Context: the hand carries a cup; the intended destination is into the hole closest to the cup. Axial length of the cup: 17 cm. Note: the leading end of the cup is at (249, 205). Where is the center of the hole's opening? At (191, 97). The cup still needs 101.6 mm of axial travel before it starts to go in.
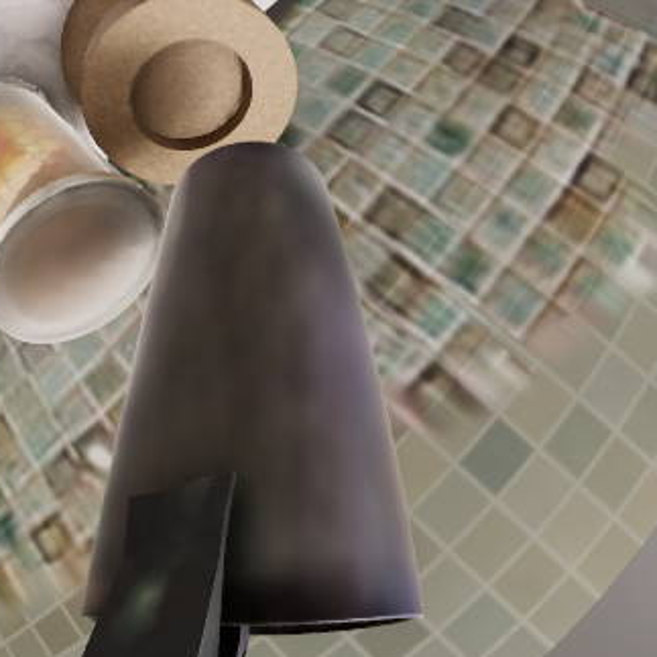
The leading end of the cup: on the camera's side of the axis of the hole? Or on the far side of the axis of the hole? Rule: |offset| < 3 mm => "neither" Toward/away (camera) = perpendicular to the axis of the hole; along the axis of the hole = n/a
far side

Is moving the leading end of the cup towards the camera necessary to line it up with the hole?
yes

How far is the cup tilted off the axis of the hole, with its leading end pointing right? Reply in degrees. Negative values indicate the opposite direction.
+11

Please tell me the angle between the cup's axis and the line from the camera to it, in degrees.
40°

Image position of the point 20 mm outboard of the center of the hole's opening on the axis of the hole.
(196, 113)

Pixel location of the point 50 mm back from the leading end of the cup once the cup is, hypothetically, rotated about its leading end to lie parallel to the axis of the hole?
(277, 287)

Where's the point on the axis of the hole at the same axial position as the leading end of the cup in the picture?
(221, 200)

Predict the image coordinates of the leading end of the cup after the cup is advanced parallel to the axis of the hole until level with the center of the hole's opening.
(212, 102)
